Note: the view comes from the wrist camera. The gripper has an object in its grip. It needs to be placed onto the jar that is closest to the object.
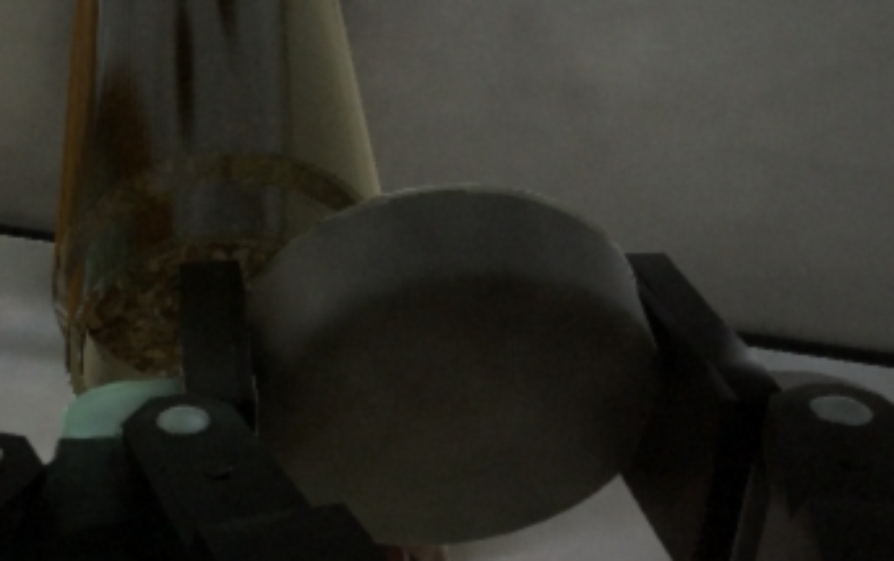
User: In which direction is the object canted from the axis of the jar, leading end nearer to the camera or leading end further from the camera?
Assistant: Nearer
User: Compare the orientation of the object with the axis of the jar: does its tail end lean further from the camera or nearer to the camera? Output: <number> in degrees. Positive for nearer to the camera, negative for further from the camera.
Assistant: -4.4
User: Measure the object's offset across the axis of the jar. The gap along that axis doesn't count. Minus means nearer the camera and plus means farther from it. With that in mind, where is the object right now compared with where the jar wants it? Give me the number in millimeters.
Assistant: -2.2 mm
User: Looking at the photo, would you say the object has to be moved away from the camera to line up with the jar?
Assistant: Yes
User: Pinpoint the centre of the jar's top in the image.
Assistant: [228, 362]
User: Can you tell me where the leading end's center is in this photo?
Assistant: [430, 336]
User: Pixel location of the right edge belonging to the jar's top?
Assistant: [395, 338]
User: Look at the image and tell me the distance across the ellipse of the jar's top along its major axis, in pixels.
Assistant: 332 px
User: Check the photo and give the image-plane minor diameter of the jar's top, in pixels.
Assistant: 244 px
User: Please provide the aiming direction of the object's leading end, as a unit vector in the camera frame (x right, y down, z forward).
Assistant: [0.01, -0.71, 0.70]
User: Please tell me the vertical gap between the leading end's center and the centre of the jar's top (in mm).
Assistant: 2.9 mm
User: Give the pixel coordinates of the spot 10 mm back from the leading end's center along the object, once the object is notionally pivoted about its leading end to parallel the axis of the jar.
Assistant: [444, 396]
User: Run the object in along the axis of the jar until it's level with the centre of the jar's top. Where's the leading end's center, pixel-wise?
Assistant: [426, 319]
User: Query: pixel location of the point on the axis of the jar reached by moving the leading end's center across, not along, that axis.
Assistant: [229, 379]
